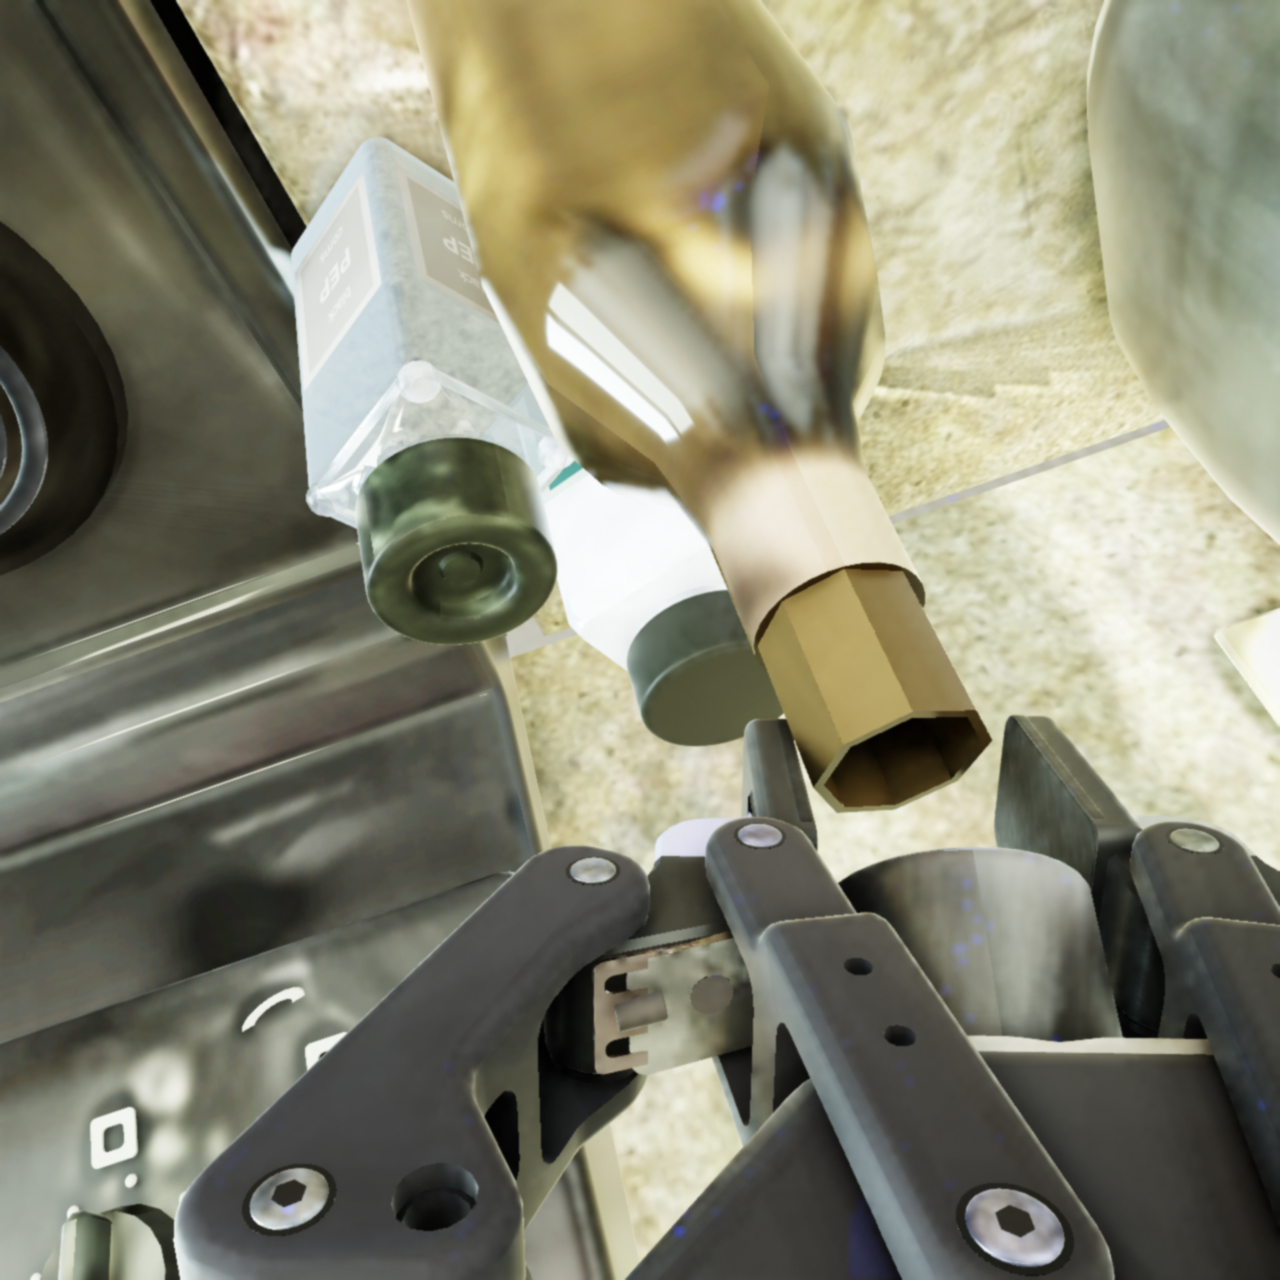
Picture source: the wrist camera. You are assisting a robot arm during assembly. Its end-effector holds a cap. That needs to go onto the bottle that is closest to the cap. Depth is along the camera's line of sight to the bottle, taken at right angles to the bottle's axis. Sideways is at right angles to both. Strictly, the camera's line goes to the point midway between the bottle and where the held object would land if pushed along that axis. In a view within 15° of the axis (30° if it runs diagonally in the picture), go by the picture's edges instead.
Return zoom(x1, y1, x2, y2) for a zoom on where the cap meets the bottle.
zoom(590, 570, 1230, 1210)
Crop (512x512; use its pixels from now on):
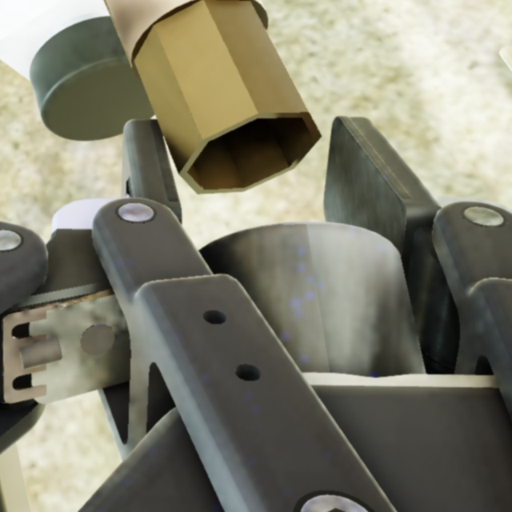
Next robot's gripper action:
Swing the cap's back end 15° to the right, pivoting on its leading end. Move the cap 1 mm to the right and 7 mm further from the camera. Then slide it straight on.
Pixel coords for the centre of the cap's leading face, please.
(289, 259)
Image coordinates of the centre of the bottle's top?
(250, 155)
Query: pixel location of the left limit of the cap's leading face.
(188, 271)
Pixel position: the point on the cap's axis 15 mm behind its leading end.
(304, 361)
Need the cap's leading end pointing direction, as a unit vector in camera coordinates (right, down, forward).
[0.02, -0.83, 0.56]
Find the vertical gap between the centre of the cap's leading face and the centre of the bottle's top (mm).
22 mm
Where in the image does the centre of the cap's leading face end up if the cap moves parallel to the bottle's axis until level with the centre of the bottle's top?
(235, 139)
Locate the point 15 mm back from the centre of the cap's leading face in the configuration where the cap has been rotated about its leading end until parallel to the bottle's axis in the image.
(333, 355)
